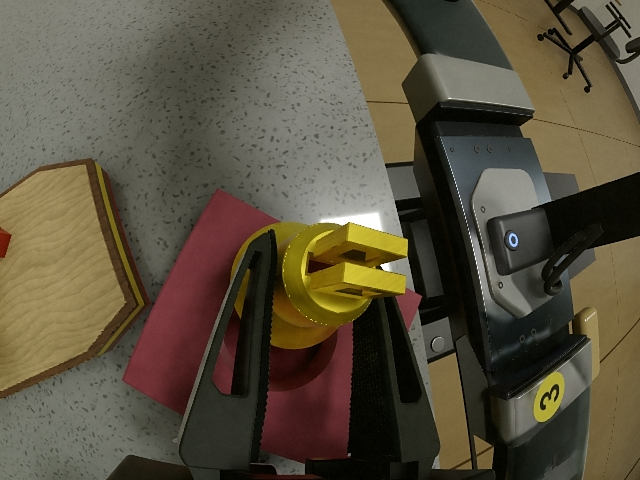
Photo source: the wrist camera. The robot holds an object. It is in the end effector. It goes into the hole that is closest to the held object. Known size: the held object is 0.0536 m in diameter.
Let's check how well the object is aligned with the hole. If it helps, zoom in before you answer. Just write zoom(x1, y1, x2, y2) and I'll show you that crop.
zoom(110, 150, 430, 470)
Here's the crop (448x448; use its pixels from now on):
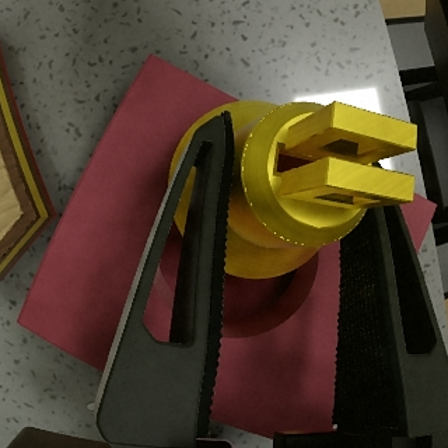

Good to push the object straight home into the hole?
No. Tilt the object's rear end 11° left and 4° down in the image, pivoting on its leading end. Move the object 6.3 mm left and 21.6 mm down in the image. Then guide it straight in.
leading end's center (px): (259, 188)
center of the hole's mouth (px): (234, 256)
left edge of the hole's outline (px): (148, 254)
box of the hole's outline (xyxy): [149, 171, 318, 337]
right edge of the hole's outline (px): (318, 254)
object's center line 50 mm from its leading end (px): (344, 162)
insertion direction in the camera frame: [-0.22, 0.17, 0.96]
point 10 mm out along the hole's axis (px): (237, 260)
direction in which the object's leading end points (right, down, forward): [-0.40, 0.23, 0.89]

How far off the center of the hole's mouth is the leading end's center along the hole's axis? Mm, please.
Can't tell exactly from nearly end-on: about 0 to 13 mm. A side view would settle it.
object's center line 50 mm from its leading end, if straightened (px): (297, 179)
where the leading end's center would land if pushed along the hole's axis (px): (254, 188)
